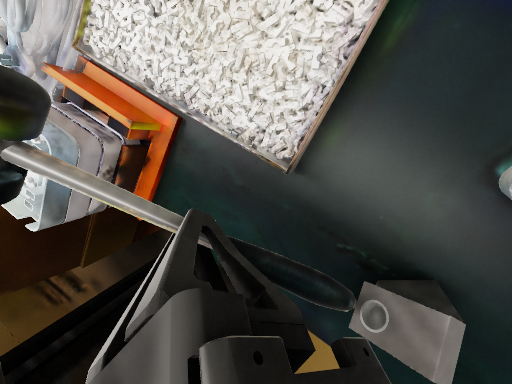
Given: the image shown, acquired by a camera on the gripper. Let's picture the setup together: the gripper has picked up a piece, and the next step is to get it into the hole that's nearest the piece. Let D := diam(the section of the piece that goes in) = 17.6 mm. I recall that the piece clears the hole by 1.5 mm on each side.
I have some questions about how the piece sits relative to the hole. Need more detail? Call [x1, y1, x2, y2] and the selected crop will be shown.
[300, 240, 420, 360]
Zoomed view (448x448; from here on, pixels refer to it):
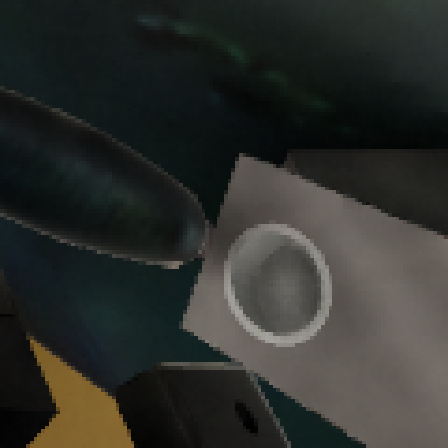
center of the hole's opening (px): (275, 282)
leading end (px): (197, 237)
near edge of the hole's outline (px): (321, 302)
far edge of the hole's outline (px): (233, 264)
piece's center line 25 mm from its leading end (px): (130, 206)
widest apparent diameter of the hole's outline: 106 px
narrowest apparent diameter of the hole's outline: 88 px
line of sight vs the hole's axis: 30 deg
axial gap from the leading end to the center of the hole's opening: 1.06 cm
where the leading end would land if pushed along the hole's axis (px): (224, 248)
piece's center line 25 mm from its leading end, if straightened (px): (131, 208)
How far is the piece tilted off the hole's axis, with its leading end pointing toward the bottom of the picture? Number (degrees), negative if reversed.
0
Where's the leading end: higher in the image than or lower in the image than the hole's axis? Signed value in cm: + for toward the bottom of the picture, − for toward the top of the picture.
-0.24
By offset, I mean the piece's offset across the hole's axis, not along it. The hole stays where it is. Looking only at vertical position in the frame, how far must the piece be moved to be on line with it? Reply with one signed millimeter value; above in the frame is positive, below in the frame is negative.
-2.4 mm
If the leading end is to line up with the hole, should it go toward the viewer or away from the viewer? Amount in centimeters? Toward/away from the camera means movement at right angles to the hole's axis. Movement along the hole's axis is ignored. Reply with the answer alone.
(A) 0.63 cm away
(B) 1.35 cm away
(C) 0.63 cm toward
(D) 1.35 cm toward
D
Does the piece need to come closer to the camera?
Yes.
